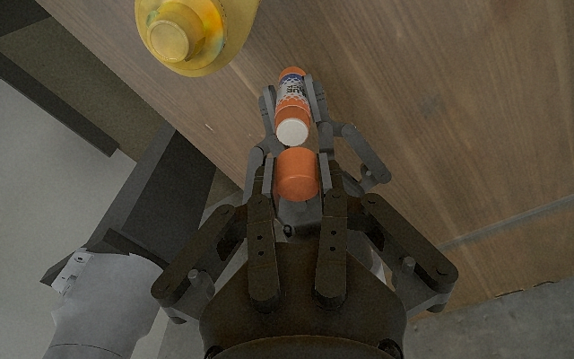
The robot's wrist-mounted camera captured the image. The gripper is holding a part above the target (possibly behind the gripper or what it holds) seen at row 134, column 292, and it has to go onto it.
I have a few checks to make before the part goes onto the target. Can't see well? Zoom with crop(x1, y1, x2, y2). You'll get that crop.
crop(240, 90, 360, 210)
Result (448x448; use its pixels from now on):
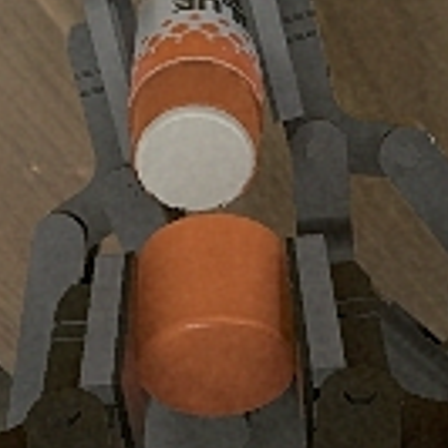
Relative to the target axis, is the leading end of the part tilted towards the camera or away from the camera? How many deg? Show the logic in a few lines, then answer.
Leading end at [213, 266]
20 mm back along its center line: [216, 352]
If it were straight, that would be at [214, 336]
The difference has a component of 16.8 px away from the camera
At about 4.45 px/mm, that's 16.8 / 4.45 = 3.8 mm
Its rear end leans asin(3.8 / 20) = 11° that way, so its leading end points towards the camera
Answer: Towards, 11 degrees
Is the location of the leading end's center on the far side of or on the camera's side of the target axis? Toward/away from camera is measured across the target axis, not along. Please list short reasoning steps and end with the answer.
Leading end at [213, 266], target at [195, 165]
Gap along the axis ≈ 21.4 mm
Pushed straight on, it lands at [211, 200]
Its miss has a component of 36.2 px away from the camera
Scale that way ≈ 4.36 px/mm
Offset = 36.2 / 4.36 = 8.3 mm
Answer: Far side
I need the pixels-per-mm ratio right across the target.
5.2
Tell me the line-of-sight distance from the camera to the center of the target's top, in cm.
22.3 cm
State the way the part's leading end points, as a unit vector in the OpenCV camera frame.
[0.00, -0.78, 0.63]
